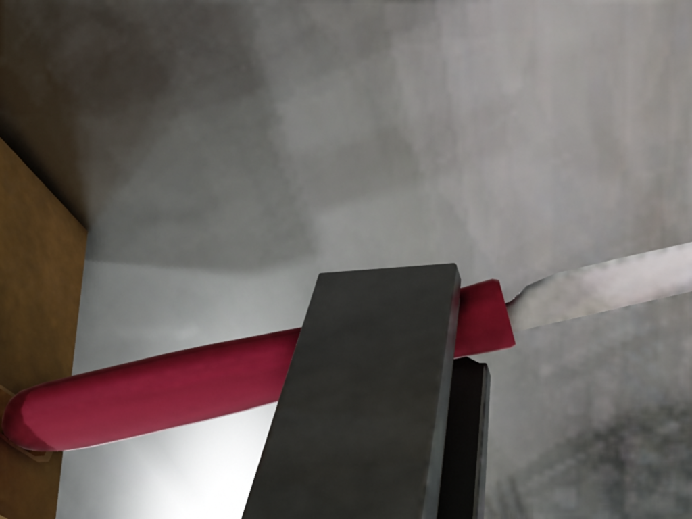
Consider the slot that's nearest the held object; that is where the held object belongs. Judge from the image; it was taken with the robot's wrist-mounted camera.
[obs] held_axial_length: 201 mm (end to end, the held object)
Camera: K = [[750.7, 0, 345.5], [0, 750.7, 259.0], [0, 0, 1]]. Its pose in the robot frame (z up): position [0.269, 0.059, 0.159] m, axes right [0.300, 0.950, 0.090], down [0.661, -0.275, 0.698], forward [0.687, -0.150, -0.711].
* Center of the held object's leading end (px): (9, 429)
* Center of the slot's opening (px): (16, 422)
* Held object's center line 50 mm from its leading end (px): (242, 376)
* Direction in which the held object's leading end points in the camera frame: [-0.95, 0.24, 0.19]
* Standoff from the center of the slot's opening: 1 mm
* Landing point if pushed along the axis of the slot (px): (5, 431)
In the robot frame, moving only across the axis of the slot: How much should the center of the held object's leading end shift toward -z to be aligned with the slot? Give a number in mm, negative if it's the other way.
4
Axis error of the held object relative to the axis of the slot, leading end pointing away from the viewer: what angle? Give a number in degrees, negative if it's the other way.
1.9
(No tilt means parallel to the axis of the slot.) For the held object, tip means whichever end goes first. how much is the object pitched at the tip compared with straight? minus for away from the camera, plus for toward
-1.9°
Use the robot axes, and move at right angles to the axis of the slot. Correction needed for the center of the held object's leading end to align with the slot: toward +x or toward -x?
+x
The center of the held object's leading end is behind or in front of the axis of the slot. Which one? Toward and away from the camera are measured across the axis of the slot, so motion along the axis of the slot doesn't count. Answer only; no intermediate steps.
In front
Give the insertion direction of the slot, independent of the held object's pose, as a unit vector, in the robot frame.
[0.00, -1.00, 0.00]
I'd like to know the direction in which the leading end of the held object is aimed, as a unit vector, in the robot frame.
[0.00, -1.00, -0.05]
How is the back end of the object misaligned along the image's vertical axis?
Tilted down
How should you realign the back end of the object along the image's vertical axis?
Tilt it up
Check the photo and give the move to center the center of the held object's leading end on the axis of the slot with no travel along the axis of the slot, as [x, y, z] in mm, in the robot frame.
[2.5, 0.0, -3.6]
